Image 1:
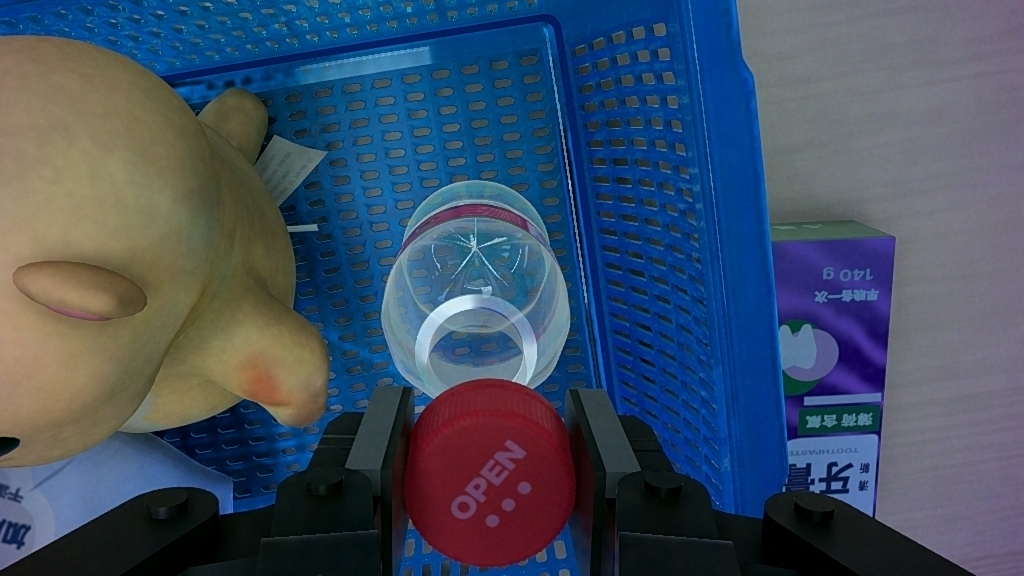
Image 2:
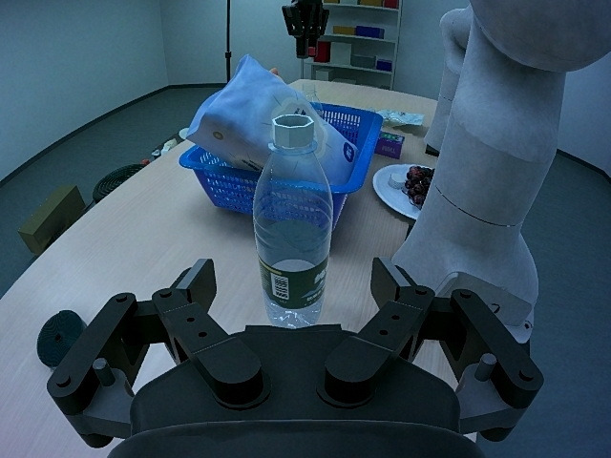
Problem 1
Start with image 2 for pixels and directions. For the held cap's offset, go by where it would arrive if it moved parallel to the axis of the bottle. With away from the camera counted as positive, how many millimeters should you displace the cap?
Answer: -4.6 mm
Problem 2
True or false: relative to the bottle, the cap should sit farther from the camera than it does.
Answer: False
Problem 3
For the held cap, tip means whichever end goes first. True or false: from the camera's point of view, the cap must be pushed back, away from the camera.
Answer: False
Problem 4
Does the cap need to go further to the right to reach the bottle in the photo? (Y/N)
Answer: Y
